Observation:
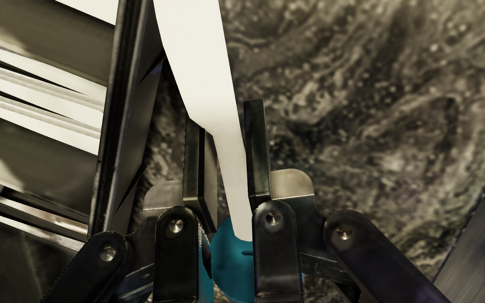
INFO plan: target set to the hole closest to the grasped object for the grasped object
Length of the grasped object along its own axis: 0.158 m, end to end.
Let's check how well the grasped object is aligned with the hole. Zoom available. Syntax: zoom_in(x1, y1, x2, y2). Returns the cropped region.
zoom_in(210, 160, 310, 260)
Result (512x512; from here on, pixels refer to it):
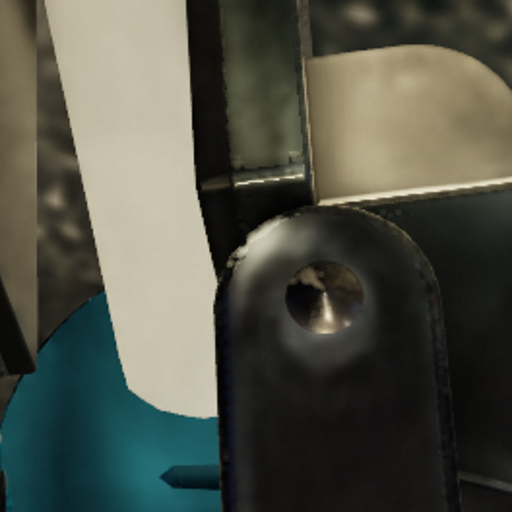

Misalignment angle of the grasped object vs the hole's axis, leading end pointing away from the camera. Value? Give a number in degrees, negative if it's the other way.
-5

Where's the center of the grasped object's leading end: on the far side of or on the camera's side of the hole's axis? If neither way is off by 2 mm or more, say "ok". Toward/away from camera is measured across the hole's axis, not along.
ok

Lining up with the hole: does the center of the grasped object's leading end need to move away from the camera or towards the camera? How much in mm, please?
Towards, 0.4 mm

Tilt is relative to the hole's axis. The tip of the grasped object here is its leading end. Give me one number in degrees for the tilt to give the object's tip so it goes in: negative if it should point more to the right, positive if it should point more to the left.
-2°
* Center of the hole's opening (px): (230, 477)
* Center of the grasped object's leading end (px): (206, 410)
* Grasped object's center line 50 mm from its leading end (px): (126, 115)
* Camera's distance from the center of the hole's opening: 23.0 cm
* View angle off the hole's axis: 18°
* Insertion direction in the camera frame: [0.14, 0.49, 0.86]
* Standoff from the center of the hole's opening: 18.6 mm
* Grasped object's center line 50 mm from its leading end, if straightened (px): (120, 180)
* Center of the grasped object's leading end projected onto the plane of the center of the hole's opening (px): (229, 473)
